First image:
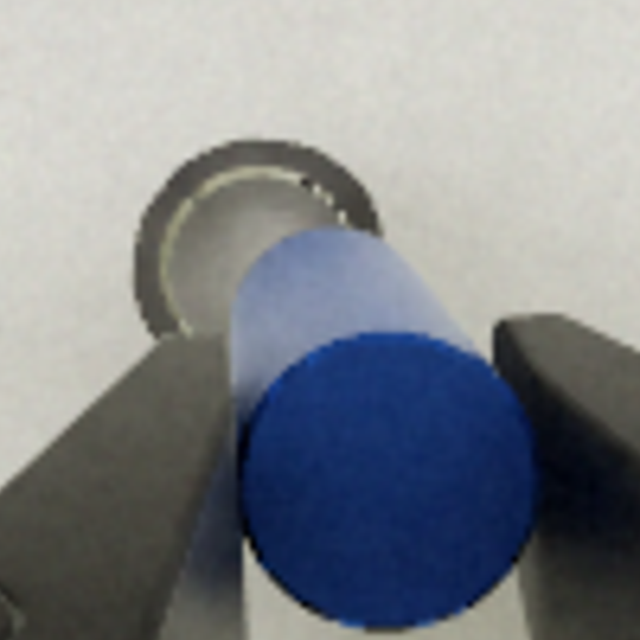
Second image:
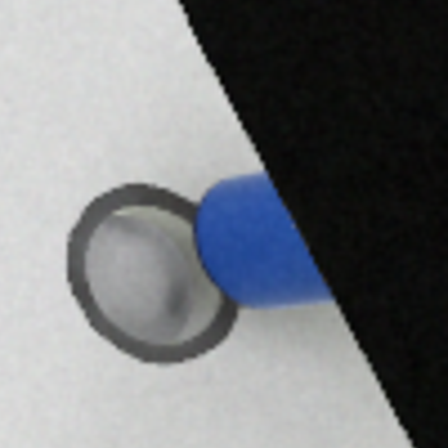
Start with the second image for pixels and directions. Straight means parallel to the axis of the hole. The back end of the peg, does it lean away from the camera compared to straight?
Yes
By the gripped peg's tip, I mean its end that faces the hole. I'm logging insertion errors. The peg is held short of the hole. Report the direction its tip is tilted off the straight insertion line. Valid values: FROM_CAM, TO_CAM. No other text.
TO_CAM
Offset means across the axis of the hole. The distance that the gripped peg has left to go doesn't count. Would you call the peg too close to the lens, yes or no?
No
